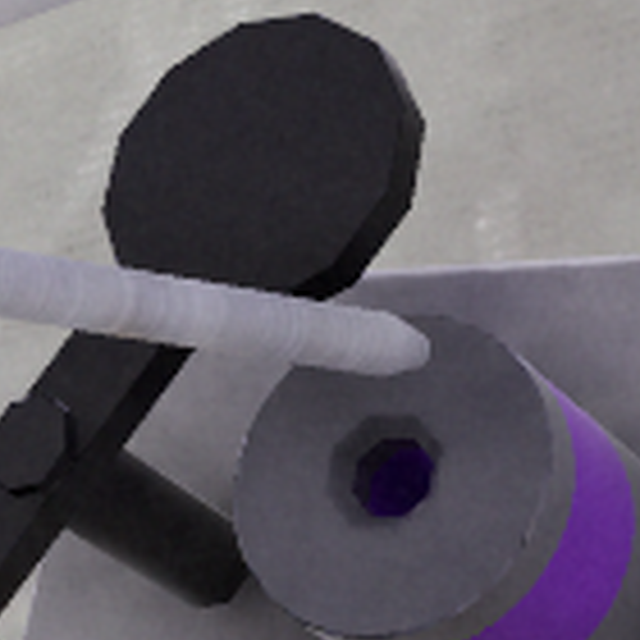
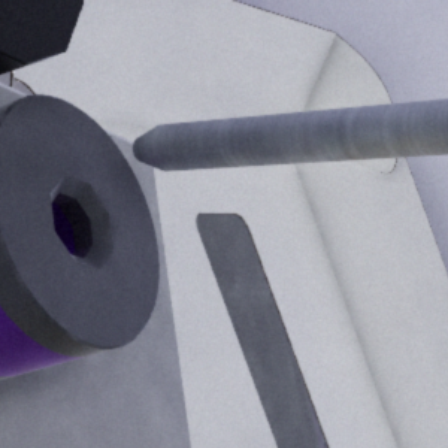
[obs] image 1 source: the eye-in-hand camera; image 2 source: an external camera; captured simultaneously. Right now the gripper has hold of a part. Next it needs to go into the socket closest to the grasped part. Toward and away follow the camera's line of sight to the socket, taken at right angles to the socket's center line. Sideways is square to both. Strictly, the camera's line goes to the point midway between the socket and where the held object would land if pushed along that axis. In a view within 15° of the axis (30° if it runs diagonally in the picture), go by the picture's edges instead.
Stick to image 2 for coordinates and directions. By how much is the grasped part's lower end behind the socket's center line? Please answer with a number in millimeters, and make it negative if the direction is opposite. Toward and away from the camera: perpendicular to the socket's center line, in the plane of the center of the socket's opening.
7.6
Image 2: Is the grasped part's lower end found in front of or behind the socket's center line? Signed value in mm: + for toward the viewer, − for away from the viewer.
-7.6
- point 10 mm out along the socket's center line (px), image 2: (159, 197)
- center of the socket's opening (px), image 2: (82, 222)
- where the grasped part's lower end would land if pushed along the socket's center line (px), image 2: (101, 162)
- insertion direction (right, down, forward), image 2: [-0.91, 0.20, 0.36]
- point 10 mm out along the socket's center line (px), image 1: (317, 421)
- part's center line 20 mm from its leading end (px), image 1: (228, 319)
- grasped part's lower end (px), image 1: (418, 350)
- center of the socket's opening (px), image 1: (383, 470)
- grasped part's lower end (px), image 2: (140, 149)
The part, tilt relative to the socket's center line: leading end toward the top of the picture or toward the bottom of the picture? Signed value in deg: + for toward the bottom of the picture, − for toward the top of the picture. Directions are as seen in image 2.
-10
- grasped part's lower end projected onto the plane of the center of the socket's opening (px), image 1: (452, 377)
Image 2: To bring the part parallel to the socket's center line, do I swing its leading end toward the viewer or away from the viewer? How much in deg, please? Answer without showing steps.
toward, 19 degrees
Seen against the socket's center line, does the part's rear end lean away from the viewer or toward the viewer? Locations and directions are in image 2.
toward
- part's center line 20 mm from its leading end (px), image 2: (272, 139)
